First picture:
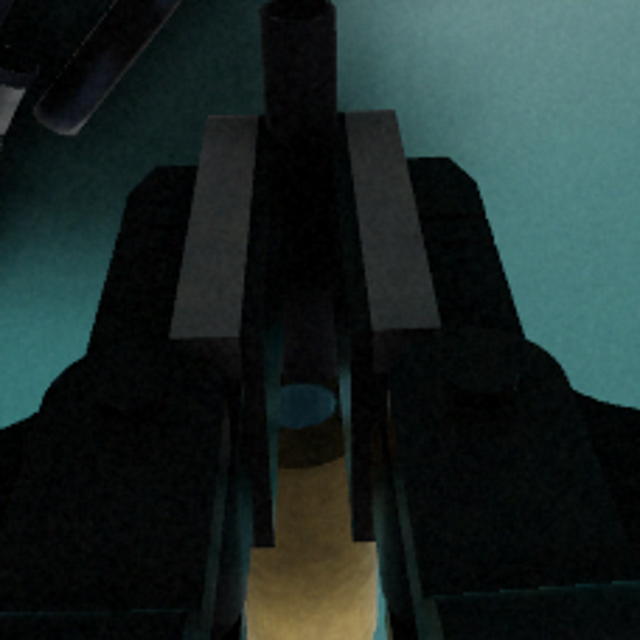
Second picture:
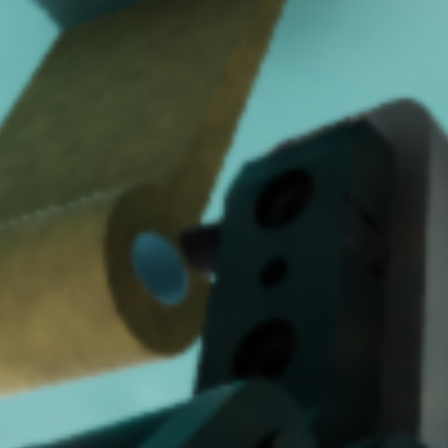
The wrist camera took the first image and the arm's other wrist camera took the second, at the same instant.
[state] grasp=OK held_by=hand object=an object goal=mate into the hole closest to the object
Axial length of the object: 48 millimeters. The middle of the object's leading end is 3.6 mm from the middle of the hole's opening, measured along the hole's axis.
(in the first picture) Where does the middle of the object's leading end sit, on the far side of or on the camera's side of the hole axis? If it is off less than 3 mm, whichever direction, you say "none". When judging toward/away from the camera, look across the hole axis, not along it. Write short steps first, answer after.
The first picture: leading end at (310, 369), hole at (298, 405)
The second picture: leading end at (198, 251), hole at (160, 267)
Let g be the gap along the axis, d the offset away from the first picture's camera, and s the offset to the right in the first picture
s ≈ 1.6 mm
In the first picture it looks 4.0 mm out along the axis: 0.67 g + 0.74 d - 0.01 s = 4.0
In the second picture it looks -0.6 mm across the axis (down is positive): -0.76 d + 0.65 s = -0.6
Solving: g = 3.6 mm, d = 2.2 mm
Answer: none
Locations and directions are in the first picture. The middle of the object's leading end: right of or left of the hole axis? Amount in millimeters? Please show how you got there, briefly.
Leading end at (310, 369), hole at (298, 405)
Gap along the axis ≈ 3.6 mm
Pushed straight in, it lands at (311, 390)
Its miss has a component of 13.9 px right
Scale that way ≈ 8.62 px/mm
Offset = 13.9 / 8.62 = 1.6 mm
Answer: 1.6 mm right
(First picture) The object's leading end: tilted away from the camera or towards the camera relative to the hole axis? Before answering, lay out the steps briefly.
If it were straight, the object would be seen about 44° from end-on
It's seen about 41° from end-on
Its tail end leans 44 - 41 = 3° towards the camera, so its leading end points away from the camera
Answer: away
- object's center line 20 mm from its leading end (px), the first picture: (305, 241)
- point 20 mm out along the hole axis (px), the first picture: (291, 274)
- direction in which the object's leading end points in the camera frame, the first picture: [0.00, 0.78, 0.62]
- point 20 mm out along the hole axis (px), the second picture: (312, 227)
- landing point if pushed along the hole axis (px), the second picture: (173, 258)
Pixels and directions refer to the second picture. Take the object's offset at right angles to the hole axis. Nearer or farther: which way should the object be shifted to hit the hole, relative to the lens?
Nearer
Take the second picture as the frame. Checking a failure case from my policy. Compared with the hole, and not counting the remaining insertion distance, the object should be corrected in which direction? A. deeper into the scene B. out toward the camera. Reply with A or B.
B
